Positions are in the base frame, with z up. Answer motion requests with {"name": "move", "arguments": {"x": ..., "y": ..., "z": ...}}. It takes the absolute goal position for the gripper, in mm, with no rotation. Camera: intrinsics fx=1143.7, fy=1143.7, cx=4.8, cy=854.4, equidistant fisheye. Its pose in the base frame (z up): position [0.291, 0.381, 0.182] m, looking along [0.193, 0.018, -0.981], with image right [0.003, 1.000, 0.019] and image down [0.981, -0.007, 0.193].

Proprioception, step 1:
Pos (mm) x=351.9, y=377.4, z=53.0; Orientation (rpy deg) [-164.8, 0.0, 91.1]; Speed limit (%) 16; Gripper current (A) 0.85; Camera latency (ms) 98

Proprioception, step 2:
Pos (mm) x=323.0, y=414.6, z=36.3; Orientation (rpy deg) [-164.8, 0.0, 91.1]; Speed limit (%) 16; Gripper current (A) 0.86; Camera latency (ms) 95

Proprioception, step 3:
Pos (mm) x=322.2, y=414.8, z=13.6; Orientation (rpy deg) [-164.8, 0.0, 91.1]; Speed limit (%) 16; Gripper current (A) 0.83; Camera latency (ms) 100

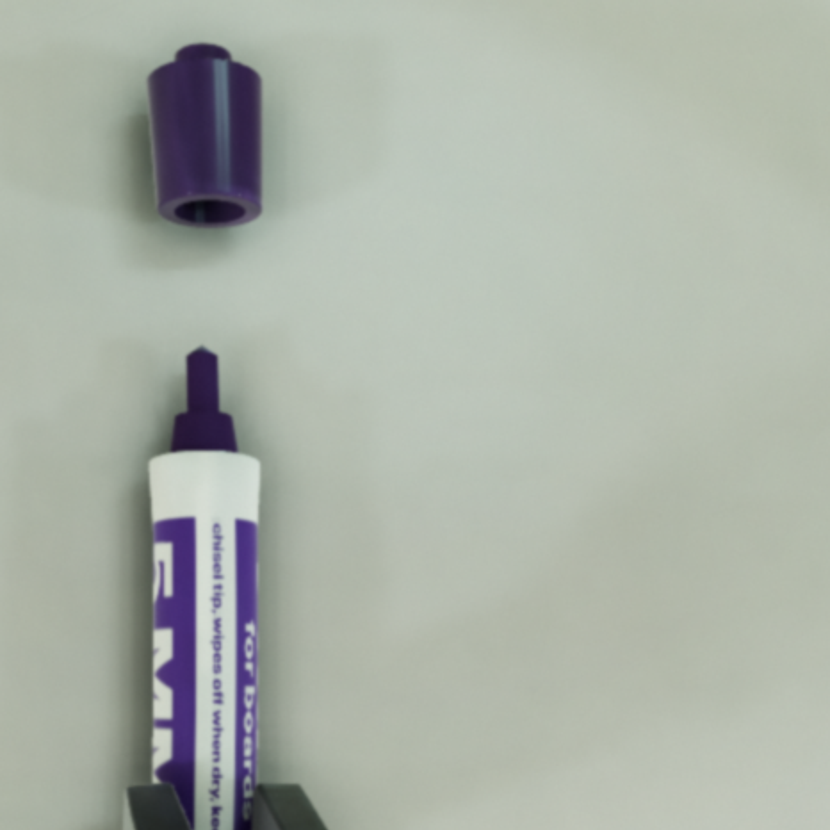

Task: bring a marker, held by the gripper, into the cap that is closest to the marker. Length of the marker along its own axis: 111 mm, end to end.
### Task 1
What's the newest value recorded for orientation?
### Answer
[-164.8, 0.0, 91.1]

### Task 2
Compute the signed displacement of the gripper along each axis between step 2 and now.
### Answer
x=-0.8, y=0.2, z=-22.7

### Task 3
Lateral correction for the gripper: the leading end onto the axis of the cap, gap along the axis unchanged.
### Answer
{"name": "move", "arguments": {"x": 322.2, "y": 416.1, "z": 16.3}}
